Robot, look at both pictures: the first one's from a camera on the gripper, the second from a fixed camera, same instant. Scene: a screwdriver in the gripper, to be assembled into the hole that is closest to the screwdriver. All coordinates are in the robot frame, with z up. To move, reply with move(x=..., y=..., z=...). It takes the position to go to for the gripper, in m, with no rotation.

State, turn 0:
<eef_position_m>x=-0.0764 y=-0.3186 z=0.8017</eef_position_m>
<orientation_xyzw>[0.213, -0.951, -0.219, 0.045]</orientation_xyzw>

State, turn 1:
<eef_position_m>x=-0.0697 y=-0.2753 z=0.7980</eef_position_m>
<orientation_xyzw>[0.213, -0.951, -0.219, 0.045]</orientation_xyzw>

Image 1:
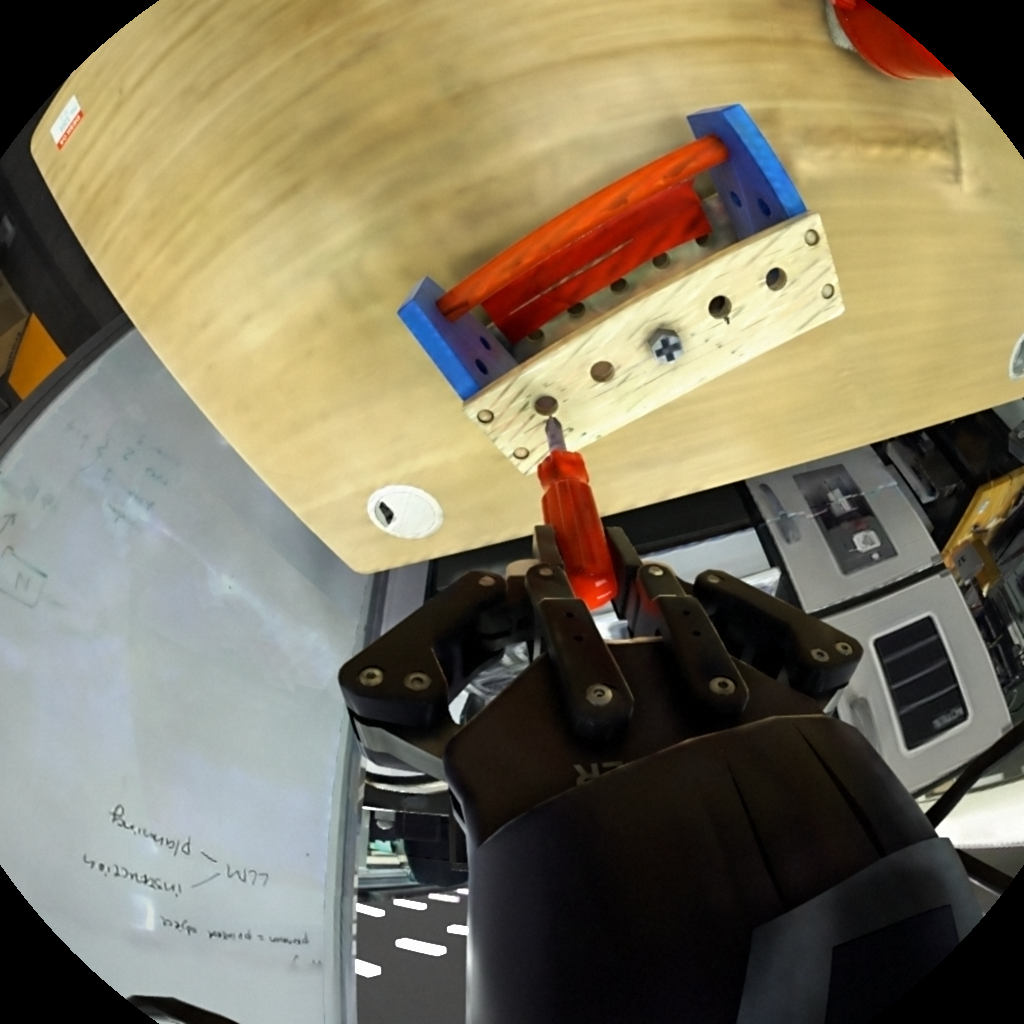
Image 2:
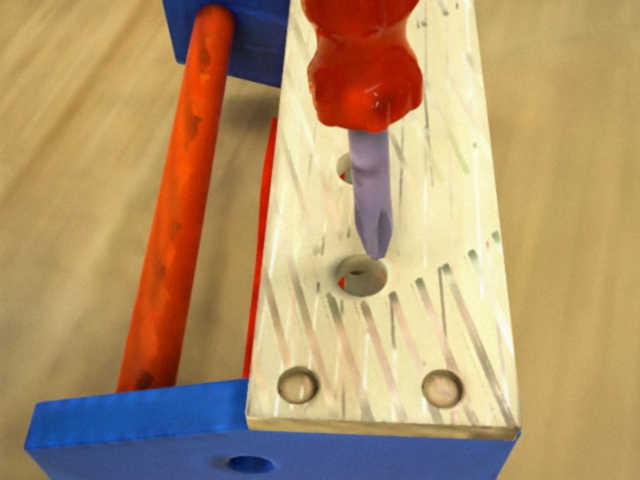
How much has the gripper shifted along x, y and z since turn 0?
x=0.0067 y=0.0433 z=-0.0037

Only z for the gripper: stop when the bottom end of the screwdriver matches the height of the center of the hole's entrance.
move(x=-0.0697, y=-0.2753, z=0.7886)

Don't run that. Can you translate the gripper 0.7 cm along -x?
move(x=-0.0767, y=-0.2753, z=0.7980)
